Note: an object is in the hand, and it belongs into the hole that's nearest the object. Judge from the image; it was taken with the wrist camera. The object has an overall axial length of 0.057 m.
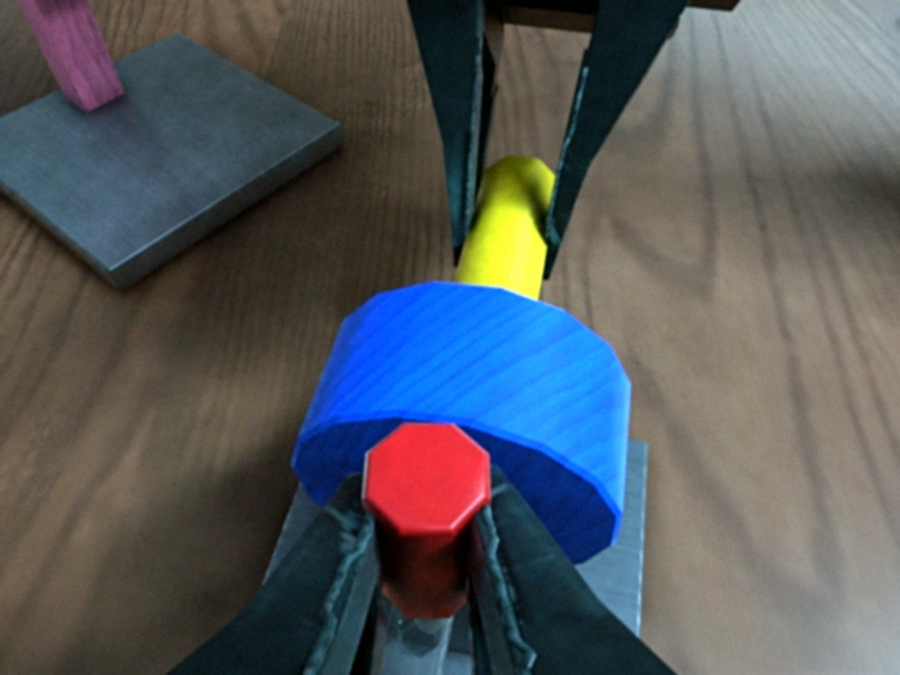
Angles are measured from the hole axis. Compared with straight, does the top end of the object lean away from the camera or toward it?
away
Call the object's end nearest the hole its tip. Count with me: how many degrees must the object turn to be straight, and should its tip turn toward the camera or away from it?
2 degrees, away from the camera.
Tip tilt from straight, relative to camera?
2° toward the camera.
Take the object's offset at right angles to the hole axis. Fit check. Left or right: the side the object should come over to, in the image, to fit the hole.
Left
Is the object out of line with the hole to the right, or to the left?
right
